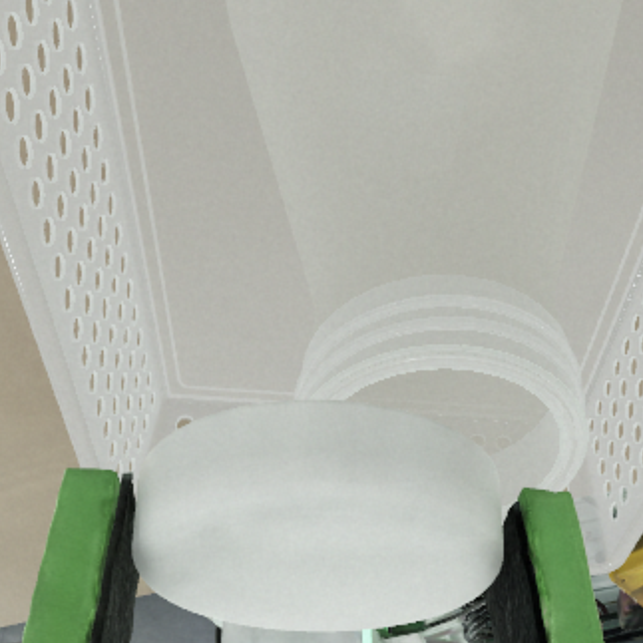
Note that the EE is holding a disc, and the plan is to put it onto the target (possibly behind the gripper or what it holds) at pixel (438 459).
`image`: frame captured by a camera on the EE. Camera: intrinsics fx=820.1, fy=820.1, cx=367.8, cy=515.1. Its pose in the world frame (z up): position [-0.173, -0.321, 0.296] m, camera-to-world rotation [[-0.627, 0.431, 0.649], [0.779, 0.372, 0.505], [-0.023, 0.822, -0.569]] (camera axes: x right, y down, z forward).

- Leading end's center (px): (321, 491)
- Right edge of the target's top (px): (588, 461)
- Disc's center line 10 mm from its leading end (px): (320, 553)
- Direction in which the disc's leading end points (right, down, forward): [-0.01, -0.91, 0.41]
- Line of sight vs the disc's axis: 64 deg
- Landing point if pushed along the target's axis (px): (323, 456)
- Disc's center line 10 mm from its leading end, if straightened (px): (317, 548)
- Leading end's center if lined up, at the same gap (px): (439, 494)
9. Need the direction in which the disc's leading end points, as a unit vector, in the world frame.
[-0.12, -0.14, -0.98]
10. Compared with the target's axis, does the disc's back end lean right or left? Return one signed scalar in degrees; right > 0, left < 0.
2
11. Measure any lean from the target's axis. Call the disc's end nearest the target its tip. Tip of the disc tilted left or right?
Left
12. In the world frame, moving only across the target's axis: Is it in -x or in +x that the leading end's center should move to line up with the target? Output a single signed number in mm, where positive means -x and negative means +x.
11.1
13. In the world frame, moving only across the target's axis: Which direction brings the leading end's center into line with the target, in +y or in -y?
+y
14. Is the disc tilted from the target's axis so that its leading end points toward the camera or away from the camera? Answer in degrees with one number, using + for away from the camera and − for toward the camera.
-10
